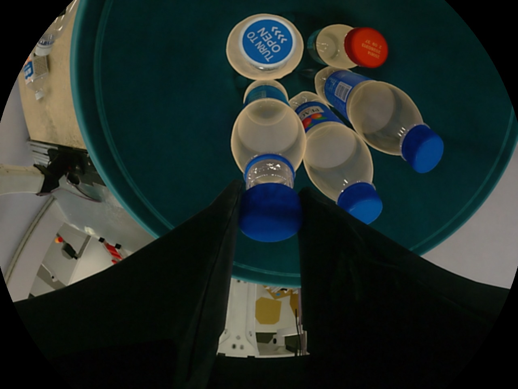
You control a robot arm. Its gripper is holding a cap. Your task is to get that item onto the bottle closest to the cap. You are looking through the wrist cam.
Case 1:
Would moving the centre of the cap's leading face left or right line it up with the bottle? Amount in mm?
0 mm
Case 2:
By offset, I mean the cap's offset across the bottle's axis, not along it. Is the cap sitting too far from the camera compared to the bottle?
No
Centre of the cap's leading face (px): (269, 205)
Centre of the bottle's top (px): (270, 191)
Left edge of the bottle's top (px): (247, 192)
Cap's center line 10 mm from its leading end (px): (270, 221)
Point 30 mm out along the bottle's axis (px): (271, 237)
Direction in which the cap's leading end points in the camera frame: [0.00, -0.70, 0.72]
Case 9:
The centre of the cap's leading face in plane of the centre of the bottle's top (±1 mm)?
No
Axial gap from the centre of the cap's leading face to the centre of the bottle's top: 12 mm
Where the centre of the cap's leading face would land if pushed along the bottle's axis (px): (269, 188)
